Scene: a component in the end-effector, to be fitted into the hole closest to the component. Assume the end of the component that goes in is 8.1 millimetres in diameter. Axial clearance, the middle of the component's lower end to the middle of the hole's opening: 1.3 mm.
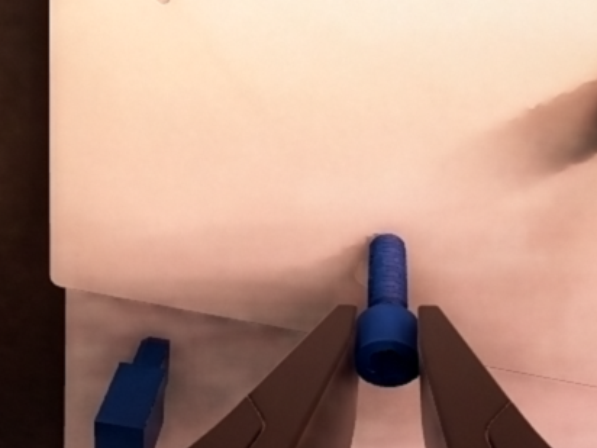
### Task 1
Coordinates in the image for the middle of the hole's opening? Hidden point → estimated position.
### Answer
[375, 272]
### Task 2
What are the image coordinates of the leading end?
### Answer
[387, 247]
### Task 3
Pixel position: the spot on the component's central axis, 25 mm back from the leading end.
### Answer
[387, 348]
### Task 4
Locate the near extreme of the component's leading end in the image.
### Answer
[388, 233]
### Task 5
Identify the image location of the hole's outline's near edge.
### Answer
[375, 257]
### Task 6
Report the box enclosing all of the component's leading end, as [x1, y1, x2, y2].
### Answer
[369, 233, 406, 261]
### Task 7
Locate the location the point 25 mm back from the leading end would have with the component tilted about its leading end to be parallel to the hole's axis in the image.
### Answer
[385, 346]
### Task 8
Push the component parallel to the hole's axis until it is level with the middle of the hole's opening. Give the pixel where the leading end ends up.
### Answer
[387, 243]
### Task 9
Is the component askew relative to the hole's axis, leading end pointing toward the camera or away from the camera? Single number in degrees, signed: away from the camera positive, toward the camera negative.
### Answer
-1
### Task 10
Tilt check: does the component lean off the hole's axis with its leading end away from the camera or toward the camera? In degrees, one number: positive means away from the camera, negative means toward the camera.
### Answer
-1
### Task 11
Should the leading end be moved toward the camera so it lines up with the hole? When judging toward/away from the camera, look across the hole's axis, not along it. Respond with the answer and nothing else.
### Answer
No
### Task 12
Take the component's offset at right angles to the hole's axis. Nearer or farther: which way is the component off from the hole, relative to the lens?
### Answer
Nearer
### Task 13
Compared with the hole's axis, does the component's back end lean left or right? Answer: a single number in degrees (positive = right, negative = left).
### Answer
1
